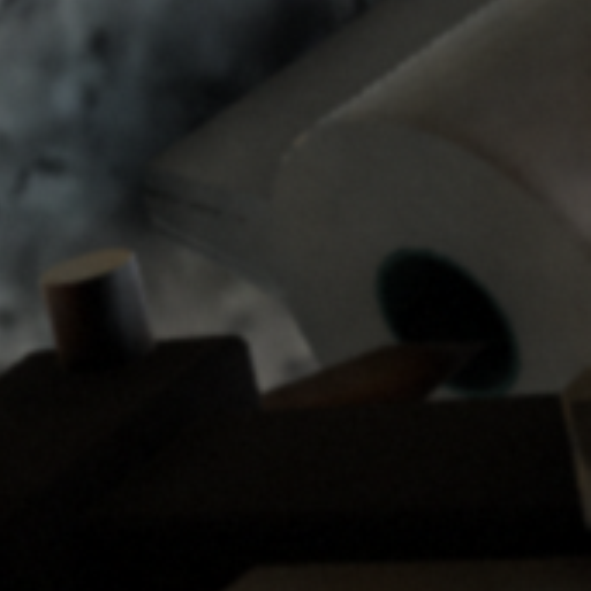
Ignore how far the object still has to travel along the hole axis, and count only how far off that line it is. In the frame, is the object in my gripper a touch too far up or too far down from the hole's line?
down
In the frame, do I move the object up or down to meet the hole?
up
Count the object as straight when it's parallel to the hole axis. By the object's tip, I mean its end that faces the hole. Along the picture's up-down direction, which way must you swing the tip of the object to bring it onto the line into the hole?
Upward
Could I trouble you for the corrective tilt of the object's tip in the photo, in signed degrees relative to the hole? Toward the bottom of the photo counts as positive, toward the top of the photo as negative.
-14°
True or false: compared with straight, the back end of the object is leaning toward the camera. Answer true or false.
false
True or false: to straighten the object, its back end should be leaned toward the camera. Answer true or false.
true
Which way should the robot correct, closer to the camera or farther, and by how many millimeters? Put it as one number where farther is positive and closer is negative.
+4.6 mm
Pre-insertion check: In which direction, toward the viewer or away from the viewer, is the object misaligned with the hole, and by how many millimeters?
Toward the viewer, 4.6 mm
